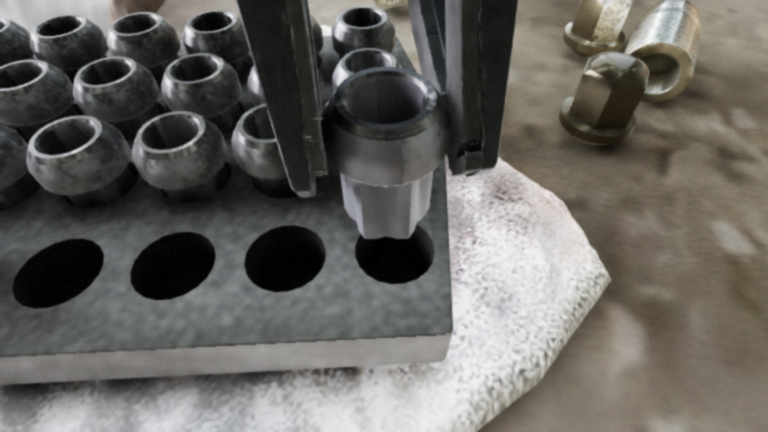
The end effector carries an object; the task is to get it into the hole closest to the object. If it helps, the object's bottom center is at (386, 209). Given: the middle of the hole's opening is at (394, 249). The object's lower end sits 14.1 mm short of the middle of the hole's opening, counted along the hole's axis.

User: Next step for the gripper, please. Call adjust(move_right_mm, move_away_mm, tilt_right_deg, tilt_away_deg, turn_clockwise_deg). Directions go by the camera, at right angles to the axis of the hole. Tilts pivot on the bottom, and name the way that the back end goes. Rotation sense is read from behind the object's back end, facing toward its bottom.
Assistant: adjust(1.7, -0.2, 0, 2, 0)

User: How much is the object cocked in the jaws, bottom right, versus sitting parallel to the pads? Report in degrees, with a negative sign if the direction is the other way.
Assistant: 0
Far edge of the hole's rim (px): (394, 218)
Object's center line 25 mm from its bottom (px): (385, 112)
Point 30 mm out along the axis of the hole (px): (395, 153)
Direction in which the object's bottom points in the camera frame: [0.01, 0.62, 0.79]
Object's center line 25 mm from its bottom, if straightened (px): (385, 110)
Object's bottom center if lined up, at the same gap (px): (395, 210)
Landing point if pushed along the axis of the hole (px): (387, 249)
